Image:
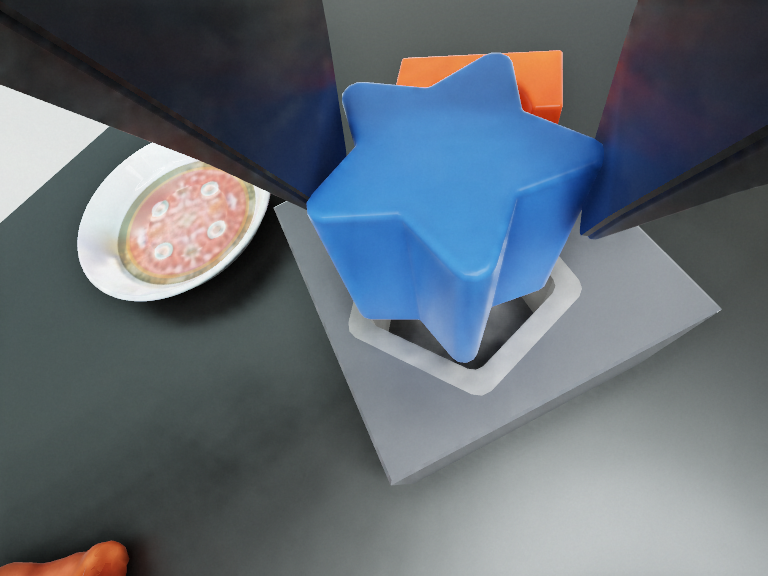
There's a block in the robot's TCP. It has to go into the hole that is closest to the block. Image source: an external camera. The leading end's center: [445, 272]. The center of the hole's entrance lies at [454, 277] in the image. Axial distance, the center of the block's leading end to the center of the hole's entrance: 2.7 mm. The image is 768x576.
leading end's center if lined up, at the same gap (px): [454, 272]
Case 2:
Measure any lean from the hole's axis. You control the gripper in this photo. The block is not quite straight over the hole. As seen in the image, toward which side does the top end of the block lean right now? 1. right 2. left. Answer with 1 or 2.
1
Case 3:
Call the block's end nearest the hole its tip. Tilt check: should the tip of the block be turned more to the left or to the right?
right
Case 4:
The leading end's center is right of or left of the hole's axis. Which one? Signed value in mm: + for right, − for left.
-2.0
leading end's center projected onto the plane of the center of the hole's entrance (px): [446, 277]
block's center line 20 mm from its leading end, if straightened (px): [441, 224]
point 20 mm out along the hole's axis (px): [452, 231]
